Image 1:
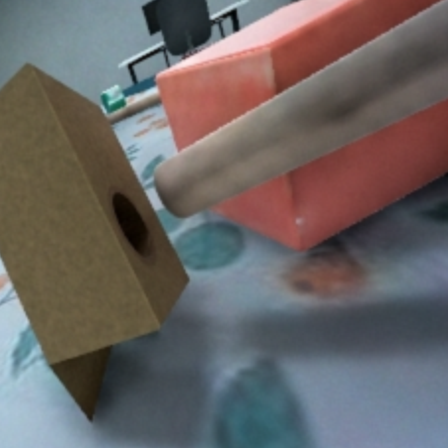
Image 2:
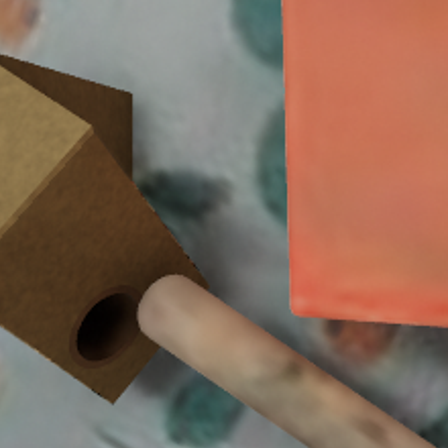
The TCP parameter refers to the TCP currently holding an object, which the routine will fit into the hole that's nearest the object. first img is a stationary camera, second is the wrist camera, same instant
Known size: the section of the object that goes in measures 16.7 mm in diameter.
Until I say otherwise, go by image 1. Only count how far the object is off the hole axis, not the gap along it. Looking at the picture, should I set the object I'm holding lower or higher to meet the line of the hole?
lower
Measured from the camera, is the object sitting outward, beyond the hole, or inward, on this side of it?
Outward
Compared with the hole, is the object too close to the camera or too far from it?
Too far
